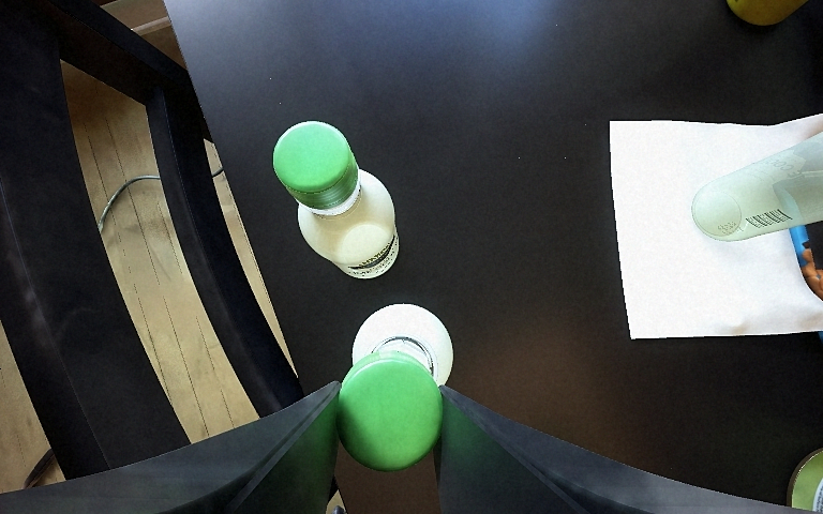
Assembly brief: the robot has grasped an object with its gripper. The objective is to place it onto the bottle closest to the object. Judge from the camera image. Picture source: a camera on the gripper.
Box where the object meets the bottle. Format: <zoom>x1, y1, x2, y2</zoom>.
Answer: <zoom>310, 300, 510, 500</zoom>
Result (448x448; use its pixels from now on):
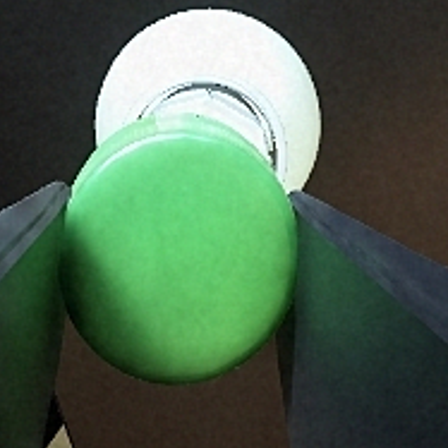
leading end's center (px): [175, 220]
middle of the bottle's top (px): [199, 174]
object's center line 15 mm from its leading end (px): [180, 253]
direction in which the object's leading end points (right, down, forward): [-0.09, 0.15, 0.99]
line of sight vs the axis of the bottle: 9 degrees

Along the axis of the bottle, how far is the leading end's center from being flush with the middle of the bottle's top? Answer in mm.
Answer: Can't tell exactly when looking along the axis: roughly 1 to 14 mm. A look from the side would settle it.
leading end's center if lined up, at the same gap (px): [196, 188]
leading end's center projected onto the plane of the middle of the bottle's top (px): [180, 202]

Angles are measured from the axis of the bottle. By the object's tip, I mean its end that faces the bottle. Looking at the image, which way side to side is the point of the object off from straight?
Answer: Left

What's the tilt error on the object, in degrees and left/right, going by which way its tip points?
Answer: 5° left

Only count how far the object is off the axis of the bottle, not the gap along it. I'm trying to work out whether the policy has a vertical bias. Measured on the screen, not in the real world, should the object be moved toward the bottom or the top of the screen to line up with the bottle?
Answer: Top

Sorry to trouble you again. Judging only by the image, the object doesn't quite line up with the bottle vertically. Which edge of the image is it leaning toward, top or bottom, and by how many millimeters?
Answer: Bottom, 3.7 mm

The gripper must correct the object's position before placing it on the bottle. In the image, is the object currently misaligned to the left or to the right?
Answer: To the left

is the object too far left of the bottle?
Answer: yes
